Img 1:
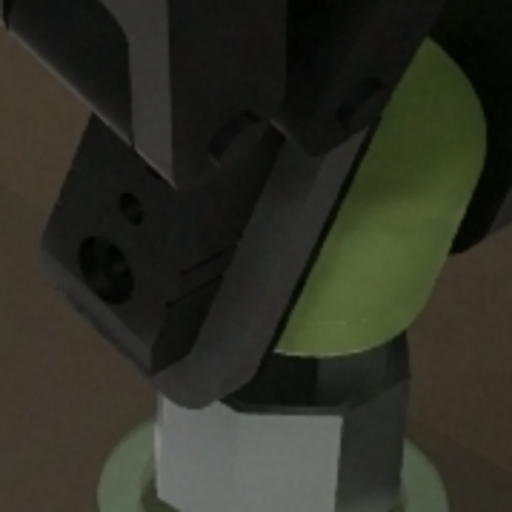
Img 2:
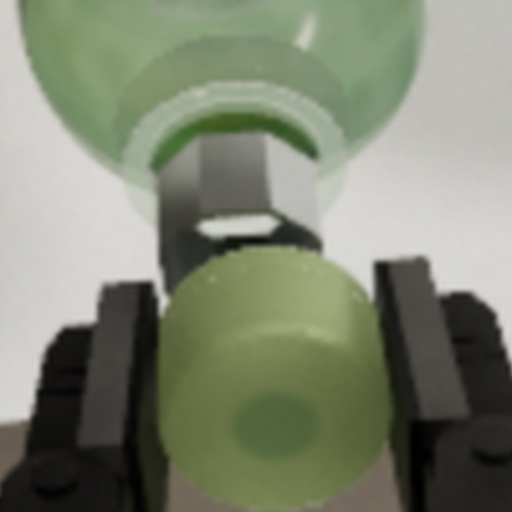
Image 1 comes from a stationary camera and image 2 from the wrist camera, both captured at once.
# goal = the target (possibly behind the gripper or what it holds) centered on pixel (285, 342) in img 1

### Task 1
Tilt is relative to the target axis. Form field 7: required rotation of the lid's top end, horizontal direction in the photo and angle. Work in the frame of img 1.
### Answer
Left, 13°
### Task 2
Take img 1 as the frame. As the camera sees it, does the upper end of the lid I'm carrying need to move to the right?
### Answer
No
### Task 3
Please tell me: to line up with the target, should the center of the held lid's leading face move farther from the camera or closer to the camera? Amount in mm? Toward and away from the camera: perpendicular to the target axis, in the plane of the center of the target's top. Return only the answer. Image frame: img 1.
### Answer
2.6 mm farther
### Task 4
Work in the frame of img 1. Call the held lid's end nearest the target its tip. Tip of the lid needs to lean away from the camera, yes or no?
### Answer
No
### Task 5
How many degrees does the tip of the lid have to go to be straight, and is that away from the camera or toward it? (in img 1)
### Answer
11°, toward the camera
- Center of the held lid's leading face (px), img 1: [277, 233]
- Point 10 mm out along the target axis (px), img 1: [292, 253]
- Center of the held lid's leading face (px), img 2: [269, 341]
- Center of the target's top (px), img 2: [241, 266]
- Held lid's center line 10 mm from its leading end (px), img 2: [272, 387]
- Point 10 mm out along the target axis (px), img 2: [245, 322]
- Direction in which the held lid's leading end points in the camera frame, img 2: [0.01, -0.53, 0.85]
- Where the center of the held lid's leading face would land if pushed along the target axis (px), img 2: [262, 262]
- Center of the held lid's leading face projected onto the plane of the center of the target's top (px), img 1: [268, 357]
